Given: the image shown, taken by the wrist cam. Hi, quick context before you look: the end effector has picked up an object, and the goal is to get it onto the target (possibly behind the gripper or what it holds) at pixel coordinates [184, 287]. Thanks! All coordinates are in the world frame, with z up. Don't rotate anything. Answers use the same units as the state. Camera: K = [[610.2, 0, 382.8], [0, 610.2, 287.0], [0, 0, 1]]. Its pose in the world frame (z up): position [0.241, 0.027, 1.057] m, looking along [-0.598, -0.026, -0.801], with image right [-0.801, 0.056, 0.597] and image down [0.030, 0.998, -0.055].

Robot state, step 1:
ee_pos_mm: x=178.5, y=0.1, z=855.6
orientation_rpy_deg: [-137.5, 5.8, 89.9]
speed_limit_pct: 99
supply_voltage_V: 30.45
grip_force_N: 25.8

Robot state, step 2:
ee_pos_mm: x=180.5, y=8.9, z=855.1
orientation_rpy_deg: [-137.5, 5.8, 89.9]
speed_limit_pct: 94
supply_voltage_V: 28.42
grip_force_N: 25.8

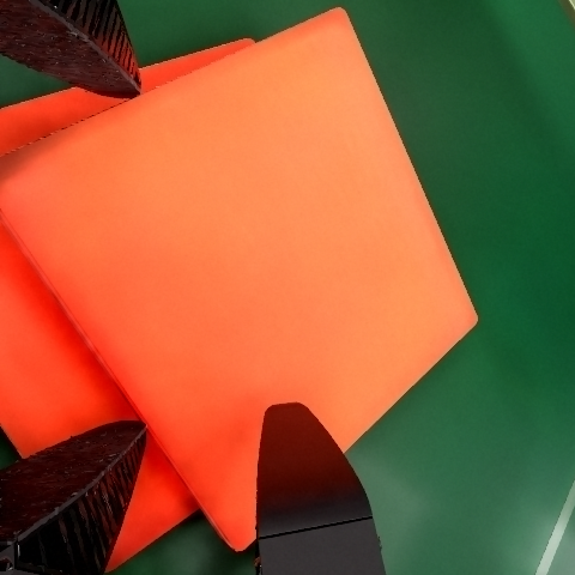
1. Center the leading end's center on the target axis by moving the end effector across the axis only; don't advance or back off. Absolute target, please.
x=209.2, y=14.2, z=855.1

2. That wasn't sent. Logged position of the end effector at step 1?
x=178.5, y=0.1, z=855.6
